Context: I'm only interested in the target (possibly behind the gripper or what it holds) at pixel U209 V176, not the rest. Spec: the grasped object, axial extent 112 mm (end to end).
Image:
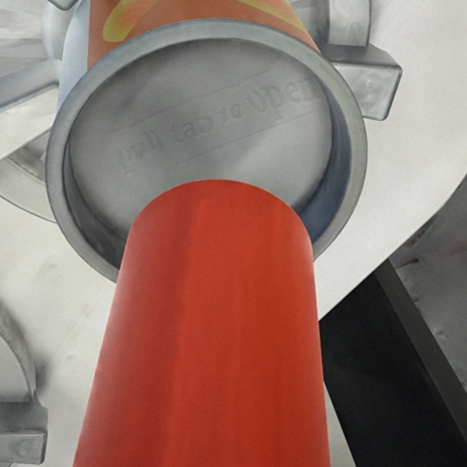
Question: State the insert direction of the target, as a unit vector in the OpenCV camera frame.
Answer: [-0.14, -0.52, 0.84]

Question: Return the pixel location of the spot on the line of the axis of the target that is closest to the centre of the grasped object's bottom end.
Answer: [224, 229]

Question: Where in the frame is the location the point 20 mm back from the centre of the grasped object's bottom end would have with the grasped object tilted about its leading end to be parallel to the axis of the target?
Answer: [237, 323]

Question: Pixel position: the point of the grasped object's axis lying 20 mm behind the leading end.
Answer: [213, 327]

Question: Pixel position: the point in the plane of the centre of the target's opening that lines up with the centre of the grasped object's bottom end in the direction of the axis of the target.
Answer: [205, 196]

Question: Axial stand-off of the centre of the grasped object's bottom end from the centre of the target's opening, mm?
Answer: 19.3 mm

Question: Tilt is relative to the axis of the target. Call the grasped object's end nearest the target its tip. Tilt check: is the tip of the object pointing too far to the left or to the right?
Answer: right

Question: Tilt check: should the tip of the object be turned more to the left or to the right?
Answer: left

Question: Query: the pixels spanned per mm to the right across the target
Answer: 4.9

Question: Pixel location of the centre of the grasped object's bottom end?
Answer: [219, 251]

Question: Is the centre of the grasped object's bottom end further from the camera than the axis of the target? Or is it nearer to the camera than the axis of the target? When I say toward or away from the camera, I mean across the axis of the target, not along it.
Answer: further

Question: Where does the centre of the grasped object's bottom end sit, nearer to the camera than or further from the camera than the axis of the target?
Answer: further

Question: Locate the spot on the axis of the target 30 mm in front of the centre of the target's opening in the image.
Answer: [233, 265]

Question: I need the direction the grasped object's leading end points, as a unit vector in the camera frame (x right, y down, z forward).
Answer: [0.06, -0.57, 0.82]
